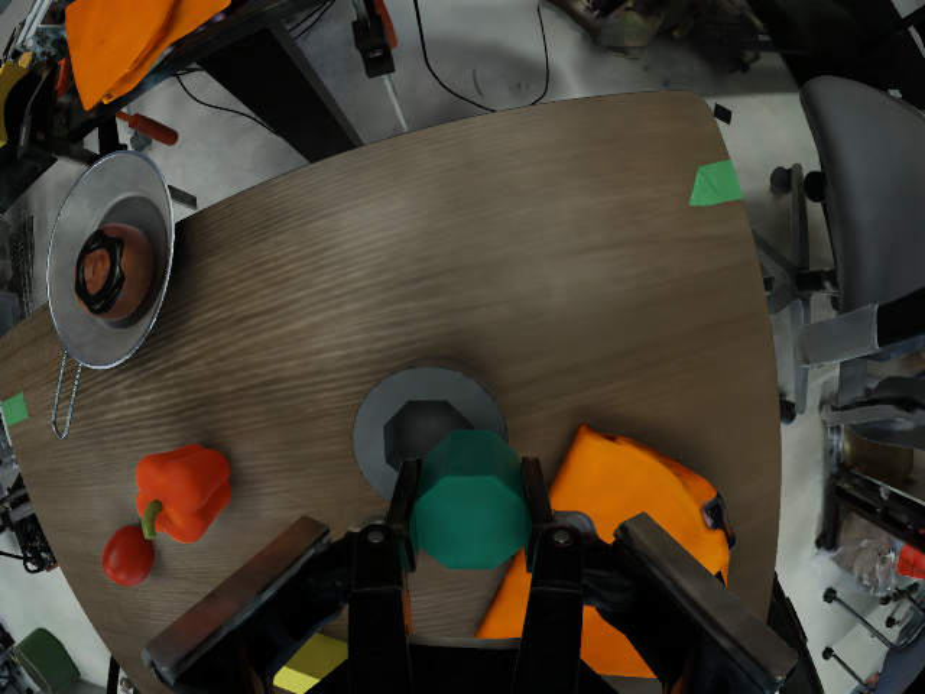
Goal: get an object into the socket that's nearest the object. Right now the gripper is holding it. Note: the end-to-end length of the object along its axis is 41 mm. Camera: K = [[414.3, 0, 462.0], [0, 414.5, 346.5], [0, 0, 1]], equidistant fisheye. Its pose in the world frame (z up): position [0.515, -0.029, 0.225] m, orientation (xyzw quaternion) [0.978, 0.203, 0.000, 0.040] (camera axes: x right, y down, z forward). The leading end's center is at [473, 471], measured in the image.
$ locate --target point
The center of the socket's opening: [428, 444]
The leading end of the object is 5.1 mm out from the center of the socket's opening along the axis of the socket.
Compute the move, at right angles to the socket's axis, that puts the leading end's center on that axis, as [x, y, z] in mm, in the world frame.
[-20.5, 1.7, 0.0]

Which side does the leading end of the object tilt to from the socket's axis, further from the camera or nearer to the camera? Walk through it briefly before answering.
Leading end at [473, 471]
30 mm back along its center line: [471, 509]
If it were straight, that would be at [473, 503]
The difference has a component of 6.2 px further from the camera
At about 2.6 px/mm, that's 6.2 / 2.6 = 2.4 mm
Its back end leans asin(2.4 / 30) = 5° that way, so its leading end points nearer to the camera
Final answer: Nearer

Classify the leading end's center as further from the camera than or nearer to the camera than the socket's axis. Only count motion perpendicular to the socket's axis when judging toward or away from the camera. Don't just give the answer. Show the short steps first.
Leading end at [473, 471], socket at [428, 444]
Gap along the axis ≈ 5.1 mm
Pushed straight in, it lands at [472, 467]
Its miss has a component of 16.6 px further from the camera
Scale that way ≈ 2.26 px/mm
Offset = 16.6 / 2.26 = 7.3 mm
Final answer: Further

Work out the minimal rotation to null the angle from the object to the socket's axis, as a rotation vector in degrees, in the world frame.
[-5, 0, 0]

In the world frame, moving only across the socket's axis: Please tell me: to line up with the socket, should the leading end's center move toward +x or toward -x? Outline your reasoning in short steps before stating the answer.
Move to the right ≈ -19.2 mm, along [0.96, 0.28, 0.00]
Move further from the camera ≈ -7.4 mm, along [0.28, -0.96, 0.00]
x: -19.2 × 0.96 + -7.4 × 0.28 = -20.5 mm
Final answer: -x

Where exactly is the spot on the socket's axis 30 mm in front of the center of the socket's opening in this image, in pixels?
[420, 471]

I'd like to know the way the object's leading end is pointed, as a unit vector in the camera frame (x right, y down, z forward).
[0.04, -0.16, 0.99]

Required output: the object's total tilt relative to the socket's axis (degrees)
5
